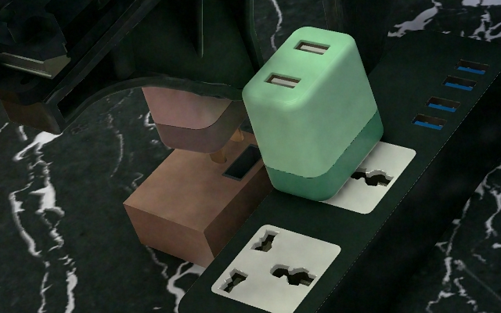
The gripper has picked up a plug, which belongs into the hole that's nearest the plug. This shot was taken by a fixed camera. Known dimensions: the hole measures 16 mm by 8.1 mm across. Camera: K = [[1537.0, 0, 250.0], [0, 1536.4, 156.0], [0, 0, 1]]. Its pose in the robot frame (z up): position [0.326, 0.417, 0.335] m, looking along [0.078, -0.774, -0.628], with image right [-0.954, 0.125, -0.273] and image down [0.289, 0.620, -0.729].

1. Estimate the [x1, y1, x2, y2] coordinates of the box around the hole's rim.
[224, 145, 266, 179]

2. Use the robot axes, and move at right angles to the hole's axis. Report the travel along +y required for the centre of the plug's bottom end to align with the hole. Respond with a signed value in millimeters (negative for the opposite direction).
5.3

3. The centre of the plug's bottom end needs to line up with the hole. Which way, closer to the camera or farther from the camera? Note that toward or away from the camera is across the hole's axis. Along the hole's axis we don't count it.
closer

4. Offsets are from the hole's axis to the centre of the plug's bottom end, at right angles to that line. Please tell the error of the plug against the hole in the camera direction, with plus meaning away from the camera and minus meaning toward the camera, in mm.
+5.9 mm

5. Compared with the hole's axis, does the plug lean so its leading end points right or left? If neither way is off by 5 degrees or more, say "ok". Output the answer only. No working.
ok

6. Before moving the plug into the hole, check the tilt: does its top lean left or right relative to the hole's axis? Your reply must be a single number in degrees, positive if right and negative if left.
1

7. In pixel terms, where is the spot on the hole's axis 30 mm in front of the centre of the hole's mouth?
[222, 101]

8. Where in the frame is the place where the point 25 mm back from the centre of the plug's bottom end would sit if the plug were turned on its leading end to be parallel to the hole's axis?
[209, 100]

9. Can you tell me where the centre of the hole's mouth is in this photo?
[245, 162]

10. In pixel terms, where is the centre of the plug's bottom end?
[228, 151]

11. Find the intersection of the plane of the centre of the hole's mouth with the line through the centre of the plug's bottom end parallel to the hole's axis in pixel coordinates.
[230, 157]

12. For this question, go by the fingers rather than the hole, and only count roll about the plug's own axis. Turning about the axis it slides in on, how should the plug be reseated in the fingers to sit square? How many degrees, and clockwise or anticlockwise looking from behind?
6 degrees clockwise

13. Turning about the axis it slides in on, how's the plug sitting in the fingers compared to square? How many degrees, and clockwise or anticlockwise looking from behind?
6 degrees anticlockwise

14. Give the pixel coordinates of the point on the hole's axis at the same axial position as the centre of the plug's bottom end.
[243, 156]

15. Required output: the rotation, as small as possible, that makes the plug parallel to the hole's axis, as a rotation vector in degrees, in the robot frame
[-2, 1, 0]

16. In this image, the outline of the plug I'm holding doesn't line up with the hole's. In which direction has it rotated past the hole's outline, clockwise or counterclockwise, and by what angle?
Counterclockwise, 8°.

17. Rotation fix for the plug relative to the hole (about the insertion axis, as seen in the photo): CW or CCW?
CW

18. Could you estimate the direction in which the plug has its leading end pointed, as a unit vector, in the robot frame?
[0.01, 0.03, -1.00]

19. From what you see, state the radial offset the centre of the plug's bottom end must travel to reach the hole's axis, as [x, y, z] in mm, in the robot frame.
[-5.0, 5.3, 0.0]
